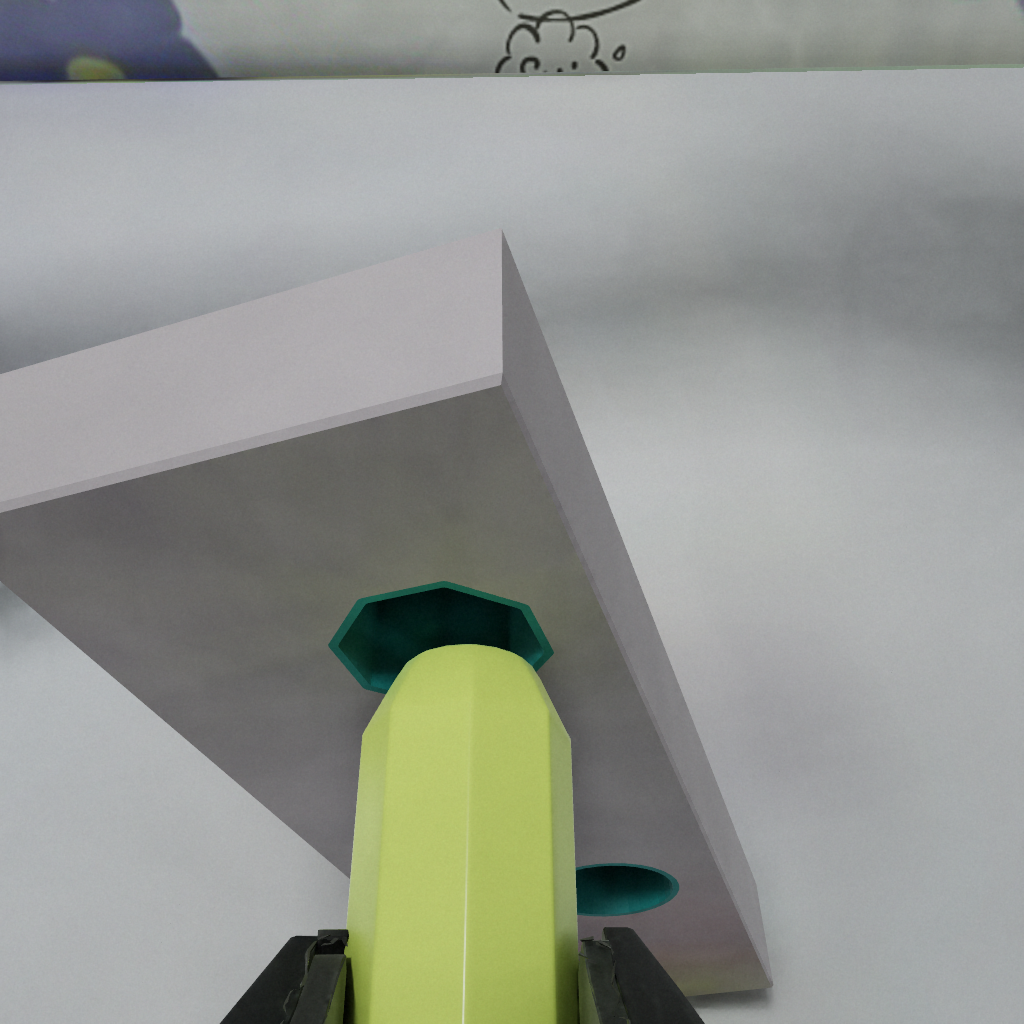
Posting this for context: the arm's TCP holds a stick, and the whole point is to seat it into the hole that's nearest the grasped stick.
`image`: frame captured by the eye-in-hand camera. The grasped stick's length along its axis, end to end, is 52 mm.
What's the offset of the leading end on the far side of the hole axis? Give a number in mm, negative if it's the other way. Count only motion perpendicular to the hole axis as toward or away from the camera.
0.4
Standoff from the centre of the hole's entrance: 2.3 mm
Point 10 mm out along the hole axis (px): (438, 738)
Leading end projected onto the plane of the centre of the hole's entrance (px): (469, 652)
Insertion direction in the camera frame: [-0.01, -0.75, 0.66]
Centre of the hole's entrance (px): (441, 649)
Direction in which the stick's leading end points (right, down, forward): [0.00, -0.83, 0.56]
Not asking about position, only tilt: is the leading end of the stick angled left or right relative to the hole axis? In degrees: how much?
0°
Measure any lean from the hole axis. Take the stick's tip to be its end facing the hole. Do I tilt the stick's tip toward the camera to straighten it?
No.
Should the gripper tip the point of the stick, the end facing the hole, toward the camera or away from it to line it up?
Away from it
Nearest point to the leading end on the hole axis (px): (441, 668)
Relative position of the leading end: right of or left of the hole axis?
Right
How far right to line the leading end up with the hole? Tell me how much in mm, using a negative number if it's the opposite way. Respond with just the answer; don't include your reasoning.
-2.8
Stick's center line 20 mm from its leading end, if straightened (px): (464, 868)
